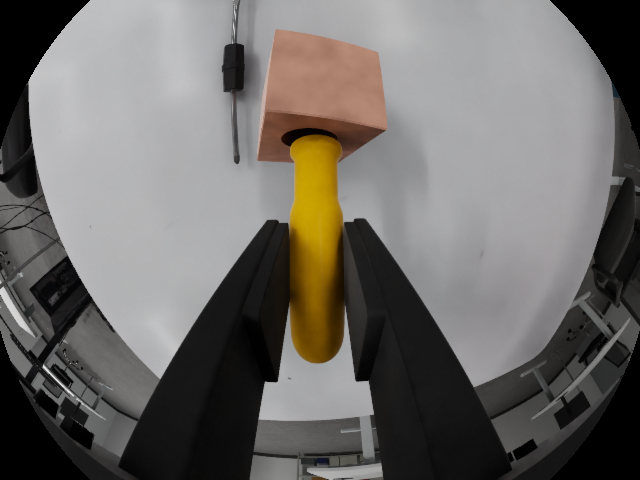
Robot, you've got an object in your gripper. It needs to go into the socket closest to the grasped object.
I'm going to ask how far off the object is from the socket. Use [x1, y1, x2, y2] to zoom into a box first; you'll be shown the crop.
[170, 100, 430, 360]
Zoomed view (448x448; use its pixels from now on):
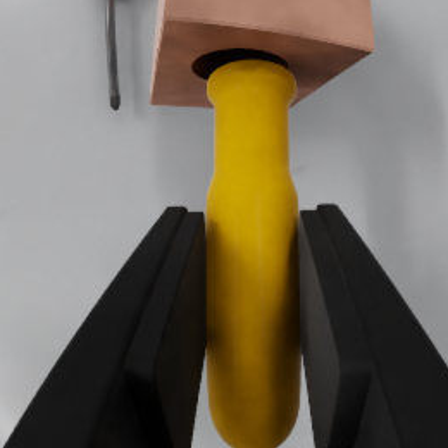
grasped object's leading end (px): (251, 80)
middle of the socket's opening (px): (240, 68)
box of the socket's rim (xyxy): [191, 48, 289, 85]
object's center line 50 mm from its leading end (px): (253, 320)
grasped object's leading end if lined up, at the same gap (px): (240, 75)
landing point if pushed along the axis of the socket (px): (251, 74)
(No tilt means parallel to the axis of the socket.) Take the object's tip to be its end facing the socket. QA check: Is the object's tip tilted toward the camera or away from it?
The tip is tilted 10° away from the camera.
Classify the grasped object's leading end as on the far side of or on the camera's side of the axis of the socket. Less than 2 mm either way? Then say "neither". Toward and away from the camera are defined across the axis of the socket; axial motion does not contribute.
far side
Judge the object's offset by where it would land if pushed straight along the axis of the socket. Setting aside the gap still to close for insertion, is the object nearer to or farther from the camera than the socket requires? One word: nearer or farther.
farther
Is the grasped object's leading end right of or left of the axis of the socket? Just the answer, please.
right
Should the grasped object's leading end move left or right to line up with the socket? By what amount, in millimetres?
left, 2 mm
